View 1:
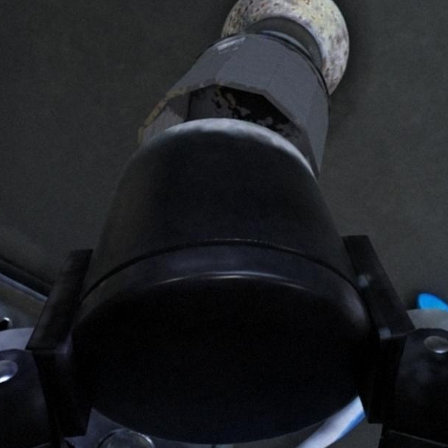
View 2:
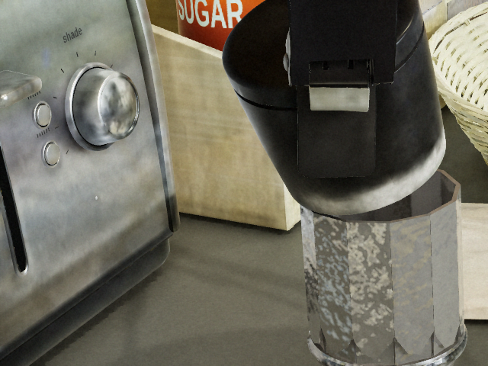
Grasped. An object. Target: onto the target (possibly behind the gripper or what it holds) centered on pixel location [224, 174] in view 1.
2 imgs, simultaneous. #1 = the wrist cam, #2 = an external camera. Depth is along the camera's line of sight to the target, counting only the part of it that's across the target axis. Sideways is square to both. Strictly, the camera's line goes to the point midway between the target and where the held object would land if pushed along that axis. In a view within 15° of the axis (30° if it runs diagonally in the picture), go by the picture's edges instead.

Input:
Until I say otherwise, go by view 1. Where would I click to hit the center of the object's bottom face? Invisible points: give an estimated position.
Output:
(217, 202)
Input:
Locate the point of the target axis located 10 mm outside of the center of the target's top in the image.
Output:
(215, 190)
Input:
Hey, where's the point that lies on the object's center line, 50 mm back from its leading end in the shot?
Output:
(219, 373)
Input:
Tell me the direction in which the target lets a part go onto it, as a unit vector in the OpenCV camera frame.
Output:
[0.21, -0.55, 0.81]
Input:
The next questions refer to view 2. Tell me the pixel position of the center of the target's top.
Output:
(380, 190)
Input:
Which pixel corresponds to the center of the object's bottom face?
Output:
(366, 163)
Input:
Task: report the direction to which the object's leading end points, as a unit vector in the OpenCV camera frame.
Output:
[0.32, 0.78, 0.55]
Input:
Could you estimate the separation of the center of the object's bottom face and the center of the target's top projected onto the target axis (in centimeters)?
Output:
0.92 cm
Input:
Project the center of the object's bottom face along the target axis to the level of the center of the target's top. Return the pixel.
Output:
(367, 191)
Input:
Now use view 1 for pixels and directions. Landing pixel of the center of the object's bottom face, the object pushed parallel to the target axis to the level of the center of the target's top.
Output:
(224, 187)
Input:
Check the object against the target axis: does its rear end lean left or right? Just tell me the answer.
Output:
right
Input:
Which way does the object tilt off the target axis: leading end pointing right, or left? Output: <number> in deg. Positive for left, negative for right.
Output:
17
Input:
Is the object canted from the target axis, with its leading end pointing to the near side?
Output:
yes
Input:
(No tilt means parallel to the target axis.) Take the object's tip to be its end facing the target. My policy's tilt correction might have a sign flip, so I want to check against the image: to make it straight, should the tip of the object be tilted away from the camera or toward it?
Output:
The tip should be tilted away from the camera.
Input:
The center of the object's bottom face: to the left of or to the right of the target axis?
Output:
right
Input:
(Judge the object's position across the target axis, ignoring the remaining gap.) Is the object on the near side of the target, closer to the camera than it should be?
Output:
No
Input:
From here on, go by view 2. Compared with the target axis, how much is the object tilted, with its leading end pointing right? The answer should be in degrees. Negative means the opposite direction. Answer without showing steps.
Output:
14
